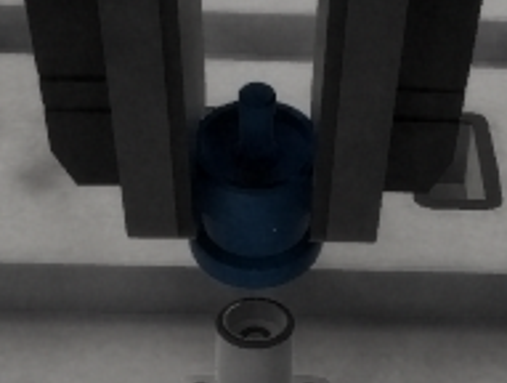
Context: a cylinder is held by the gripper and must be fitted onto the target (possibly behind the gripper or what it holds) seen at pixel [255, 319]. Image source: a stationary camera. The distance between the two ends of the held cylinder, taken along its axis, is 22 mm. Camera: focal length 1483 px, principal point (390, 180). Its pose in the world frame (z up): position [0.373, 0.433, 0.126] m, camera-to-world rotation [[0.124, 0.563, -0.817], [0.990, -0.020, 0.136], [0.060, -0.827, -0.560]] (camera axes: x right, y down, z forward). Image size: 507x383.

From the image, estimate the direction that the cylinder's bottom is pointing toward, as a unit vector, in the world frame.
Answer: [-0.24, 0.02, -0.97]
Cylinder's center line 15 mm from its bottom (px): (257, 144)
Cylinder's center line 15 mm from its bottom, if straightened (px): (257, 121)
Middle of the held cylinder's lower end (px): (256, 240)
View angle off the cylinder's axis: 40 degrees
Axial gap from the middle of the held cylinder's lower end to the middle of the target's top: 6 mm
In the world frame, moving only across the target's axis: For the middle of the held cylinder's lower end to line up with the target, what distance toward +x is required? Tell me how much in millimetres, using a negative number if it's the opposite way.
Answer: +6
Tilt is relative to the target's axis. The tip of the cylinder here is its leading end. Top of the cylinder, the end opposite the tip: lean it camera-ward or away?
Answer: Away
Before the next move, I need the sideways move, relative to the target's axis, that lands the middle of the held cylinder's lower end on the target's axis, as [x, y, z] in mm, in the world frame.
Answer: [5.7, -0.3, 0.0]
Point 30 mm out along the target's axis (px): (258, 76)
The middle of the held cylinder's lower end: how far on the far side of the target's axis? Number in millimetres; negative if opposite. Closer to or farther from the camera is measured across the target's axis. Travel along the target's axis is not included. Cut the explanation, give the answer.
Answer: +6
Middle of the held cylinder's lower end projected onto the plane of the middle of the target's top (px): (256, 286)
